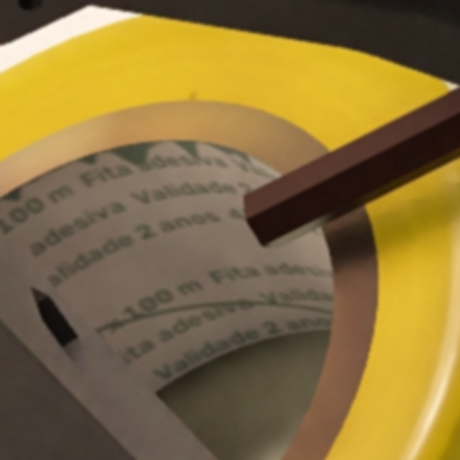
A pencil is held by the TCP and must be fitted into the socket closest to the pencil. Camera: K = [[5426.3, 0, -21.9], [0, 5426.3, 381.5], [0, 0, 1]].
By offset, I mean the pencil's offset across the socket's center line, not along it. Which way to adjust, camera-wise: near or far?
Near.
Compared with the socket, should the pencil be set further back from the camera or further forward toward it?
Further forward
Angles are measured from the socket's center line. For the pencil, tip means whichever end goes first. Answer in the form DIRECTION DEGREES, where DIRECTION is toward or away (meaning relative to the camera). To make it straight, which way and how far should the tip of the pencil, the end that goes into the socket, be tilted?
toward 13
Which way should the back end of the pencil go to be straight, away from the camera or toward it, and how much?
Away from the camera, 13 degrees.
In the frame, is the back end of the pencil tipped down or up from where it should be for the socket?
down
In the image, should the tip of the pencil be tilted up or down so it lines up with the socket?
down
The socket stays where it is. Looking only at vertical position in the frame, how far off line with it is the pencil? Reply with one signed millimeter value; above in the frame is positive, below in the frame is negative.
-2.1 mm
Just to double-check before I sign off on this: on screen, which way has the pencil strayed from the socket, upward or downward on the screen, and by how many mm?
Downward, 2.1 mm
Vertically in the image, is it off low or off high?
Low
